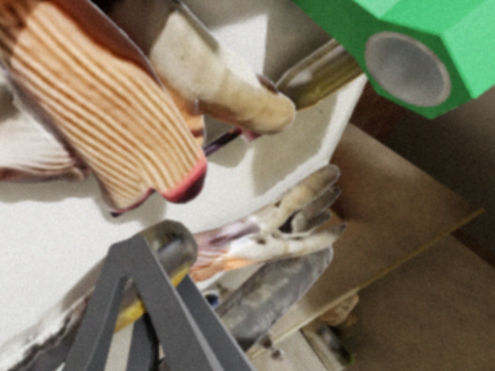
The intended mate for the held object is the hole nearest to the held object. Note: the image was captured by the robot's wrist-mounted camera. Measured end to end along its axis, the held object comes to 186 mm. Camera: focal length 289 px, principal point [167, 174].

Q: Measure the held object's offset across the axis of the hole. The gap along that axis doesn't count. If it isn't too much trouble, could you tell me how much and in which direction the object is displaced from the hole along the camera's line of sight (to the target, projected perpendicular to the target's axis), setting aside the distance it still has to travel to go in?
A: 1.8 mm toward the camera

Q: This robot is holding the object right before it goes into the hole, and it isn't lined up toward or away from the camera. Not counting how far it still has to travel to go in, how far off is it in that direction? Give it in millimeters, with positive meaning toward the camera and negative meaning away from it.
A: +1.8 mm

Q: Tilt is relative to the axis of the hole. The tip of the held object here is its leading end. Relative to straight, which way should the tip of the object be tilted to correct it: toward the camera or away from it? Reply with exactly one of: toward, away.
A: toward

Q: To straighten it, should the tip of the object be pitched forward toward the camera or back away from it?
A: The tip should be pitched forward toward the camera.

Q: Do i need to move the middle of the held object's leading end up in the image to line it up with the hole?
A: no

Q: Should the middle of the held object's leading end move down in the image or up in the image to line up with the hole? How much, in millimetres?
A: 1.9 mm down
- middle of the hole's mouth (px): [401, 70]
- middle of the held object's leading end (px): [191, 231]
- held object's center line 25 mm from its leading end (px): [144, 268]
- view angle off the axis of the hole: 60°
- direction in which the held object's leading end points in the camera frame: [0.79, -0.61, 0.00]
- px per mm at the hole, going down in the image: 2.8

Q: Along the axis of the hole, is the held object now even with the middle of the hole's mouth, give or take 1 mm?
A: no
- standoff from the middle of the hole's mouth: 99.6 mm
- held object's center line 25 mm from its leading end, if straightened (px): [147, 266]
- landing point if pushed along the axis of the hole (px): [400, 65]
